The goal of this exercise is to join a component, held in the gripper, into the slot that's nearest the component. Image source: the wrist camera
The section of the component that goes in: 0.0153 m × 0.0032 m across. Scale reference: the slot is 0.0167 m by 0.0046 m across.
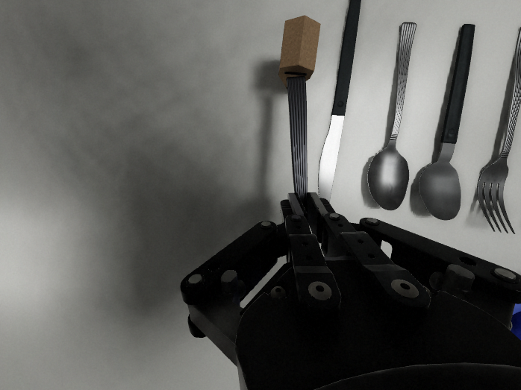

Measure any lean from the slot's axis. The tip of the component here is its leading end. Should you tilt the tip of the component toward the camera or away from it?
toward
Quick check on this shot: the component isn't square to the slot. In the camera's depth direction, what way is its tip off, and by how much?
Away from the camera, 9°
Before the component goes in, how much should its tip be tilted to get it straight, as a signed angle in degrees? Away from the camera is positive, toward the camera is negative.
-9°
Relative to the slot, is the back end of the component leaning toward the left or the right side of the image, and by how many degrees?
Toward the right side, 9 degrees
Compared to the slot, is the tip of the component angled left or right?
Left.
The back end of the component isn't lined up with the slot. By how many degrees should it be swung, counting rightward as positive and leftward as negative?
-9°
